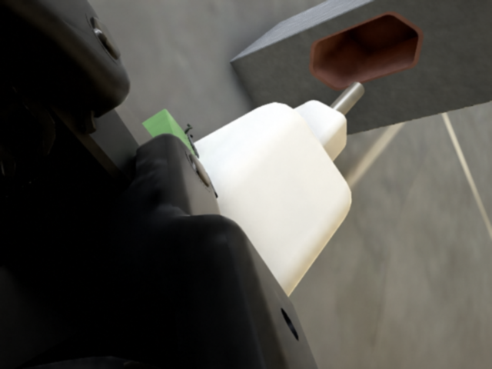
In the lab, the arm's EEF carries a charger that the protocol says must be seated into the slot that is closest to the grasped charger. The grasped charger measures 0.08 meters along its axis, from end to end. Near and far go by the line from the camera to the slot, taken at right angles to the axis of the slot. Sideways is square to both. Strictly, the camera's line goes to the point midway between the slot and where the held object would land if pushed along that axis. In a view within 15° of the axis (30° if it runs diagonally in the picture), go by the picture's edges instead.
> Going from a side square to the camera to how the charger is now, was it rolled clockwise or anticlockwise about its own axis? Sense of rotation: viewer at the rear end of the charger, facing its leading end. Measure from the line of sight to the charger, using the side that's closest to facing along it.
Clockwise
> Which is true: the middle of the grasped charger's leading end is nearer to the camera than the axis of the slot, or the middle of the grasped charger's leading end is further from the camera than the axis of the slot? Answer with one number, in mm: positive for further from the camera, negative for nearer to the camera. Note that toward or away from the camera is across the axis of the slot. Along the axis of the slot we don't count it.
2
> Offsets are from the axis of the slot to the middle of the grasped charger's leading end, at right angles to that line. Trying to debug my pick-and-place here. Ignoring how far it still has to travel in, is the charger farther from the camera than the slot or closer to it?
Farther
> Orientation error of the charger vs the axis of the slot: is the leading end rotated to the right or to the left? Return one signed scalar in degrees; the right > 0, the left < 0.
1
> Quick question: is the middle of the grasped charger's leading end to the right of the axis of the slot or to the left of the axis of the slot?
Right
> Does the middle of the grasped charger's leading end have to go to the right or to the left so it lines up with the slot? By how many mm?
Left, 3 mm
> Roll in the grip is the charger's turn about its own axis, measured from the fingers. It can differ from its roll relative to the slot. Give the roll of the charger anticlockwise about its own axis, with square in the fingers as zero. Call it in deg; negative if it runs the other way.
8
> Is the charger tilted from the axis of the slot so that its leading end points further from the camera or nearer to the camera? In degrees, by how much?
0°
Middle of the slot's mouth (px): x=361, y=53
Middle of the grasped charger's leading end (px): x=329, y=102
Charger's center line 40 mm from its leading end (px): x=241, y=194
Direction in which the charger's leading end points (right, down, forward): [0.54, -0.56, 0.62]
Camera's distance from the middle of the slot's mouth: 15.7 cm
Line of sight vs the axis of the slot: 34°
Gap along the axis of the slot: 22 mm
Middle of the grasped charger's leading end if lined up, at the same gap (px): x=326, y=90
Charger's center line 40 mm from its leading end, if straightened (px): x=243, y=195
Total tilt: 1°
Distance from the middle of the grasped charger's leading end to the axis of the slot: 3 mm
